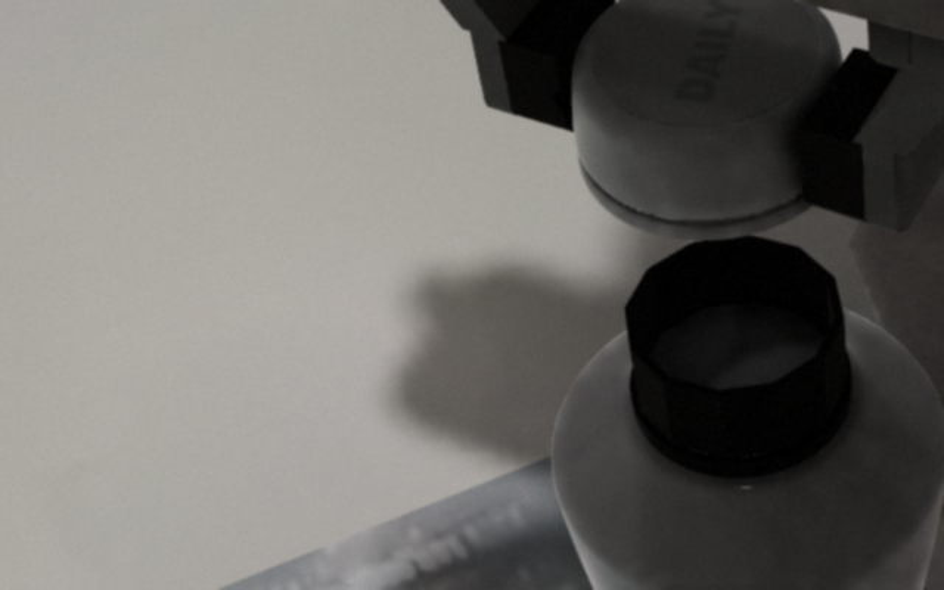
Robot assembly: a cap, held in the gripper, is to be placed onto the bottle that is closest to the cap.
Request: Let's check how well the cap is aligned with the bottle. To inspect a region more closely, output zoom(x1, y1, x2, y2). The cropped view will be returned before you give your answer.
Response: zoom(374, 0, 944, 570)
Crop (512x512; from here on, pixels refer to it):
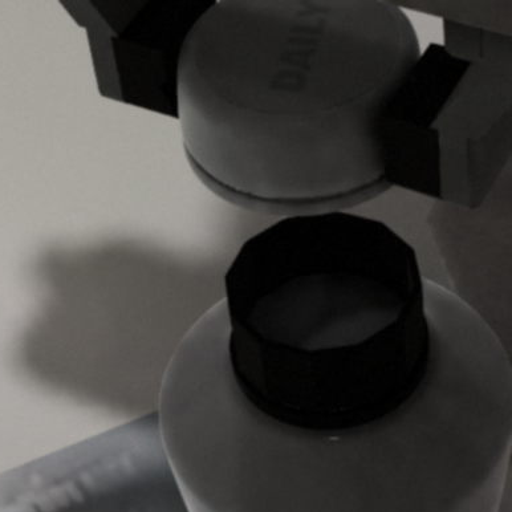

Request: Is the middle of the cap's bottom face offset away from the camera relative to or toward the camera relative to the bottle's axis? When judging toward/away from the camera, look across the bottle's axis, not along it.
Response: Away

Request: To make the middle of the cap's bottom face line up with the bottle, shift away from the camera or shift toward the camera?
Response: Toward

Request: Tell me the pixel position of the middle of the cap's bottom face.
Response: [304, 131]

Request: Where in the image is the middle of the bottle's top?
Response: [322, 281]

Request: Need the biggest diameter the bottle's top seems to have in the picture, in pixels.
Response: 197 px

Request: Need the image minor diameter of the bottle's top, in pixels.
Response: 143 px

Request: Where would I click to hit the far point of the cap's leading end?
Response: [296, 52]

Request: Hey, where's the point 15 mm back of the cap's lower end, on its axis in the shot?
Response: [298, 62]

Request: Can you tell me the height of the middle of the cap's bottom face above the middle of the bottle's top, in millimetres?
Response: 31.9 mm

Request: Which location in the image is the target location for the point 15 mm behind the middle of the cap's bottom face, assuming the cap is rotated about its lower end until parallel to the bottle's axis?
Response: [297, 63]

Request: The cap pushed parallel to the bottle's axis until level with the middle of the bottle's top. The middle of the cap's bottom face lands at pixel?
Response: [318, 263]
